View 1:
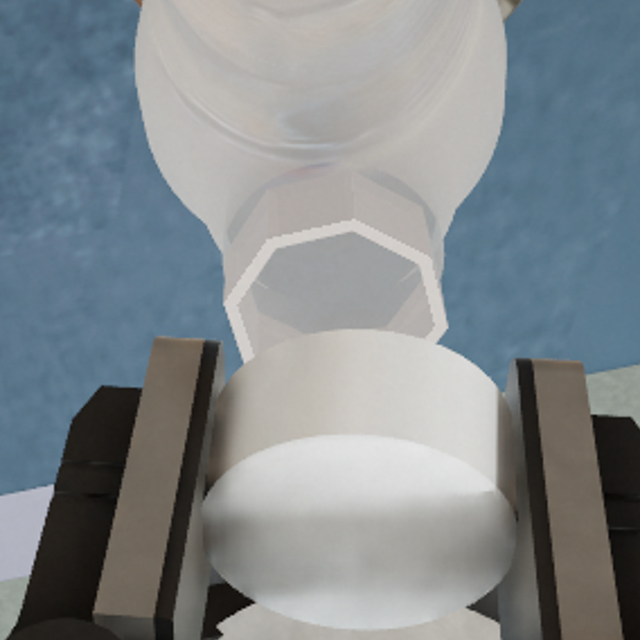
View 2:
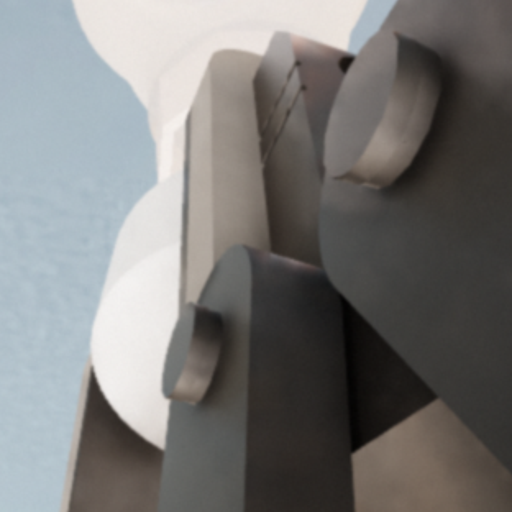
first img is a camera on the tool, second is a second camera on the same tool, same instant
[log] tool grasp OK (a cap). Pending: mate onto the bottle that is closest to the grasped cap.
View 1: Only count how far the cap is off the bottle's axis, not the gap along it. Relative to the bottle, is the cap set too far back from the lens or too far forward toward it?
Too far back from the lens, 1.9 mm.
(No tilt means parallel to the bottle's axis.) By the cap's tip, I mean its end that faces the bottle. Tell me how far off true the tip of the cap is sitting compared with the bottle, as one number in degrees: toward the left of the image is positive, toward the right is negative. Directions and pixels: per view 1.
-5°
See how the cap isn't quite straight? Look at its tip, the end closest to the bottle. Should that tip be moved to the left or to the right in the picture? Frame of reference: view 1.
Left
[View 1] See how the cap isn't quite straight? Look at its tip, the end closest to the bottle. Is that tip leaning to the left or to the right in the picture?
Right
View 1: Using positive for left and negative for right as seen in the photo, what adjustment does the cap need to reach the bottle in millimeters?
+1.8 mm
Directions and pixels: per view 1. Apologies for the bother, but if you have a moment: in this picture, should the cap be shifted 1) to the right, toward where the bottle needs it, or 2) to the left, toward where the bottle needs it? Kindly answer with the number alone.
2
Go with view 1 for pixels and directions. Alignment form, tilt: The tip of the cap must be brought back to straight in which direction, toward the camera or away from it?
The tip must be brought back 10° away from the camera.
